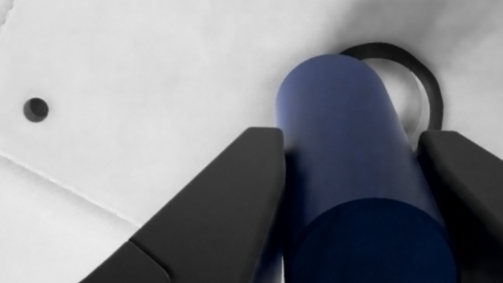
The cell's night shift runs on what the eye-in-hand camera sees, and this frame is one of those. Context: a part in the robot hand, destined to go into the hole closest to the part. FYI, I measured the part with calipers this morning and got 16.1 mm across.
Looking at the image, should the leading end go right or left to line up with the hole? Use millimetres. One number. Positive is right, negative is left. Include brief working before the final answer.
Leading end at [331, 108], hole at [374, 114]
Gap along the axis ≈ 8.7 mm
Pushed straight in, it lands at [326, 97]
Its miss has a component of 48.0 px left
Scale that way ≈ 6.62 px/mm
Offset = 48.0 / 6.62 = 7.3 mm
Final answer: 7.3
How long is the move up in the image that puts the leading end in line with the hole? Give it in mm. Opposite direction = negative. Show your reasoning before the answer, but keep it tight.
Leading end at [331, 108], hole at [374, 114]
Gap along the axis ≈ 8.7 mm
Pushed straight in, it lands at [326, 97]
Its miss has a component of 16.9 px up in the image
Scale that way ≈ 6.54 px/mm
Offset = 16.9 / 6.54 = 2.6 mm
Final answer: -2.6
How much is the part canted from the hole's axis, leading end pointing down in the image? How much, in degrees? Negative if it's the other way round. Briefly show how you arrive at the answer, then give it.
Leading end at [331, 108]
30 mm back along its center line: [352, 194]
If it were straight, that would be at [356, 158]
The difference has a component of 37.4 px down in the image
At about 8.87 px/mm, that's 37.4 / 8.87 = 4.2 mm
Its back end leans asin(4.2 / 30) = 8° that way, so its leading end points up in the image
Final answer: -8
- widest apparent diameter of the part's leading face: 114 px
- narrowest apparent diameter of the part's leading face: 108 px
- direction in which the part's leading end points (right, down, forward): [0.01, -0.24, 0.97]
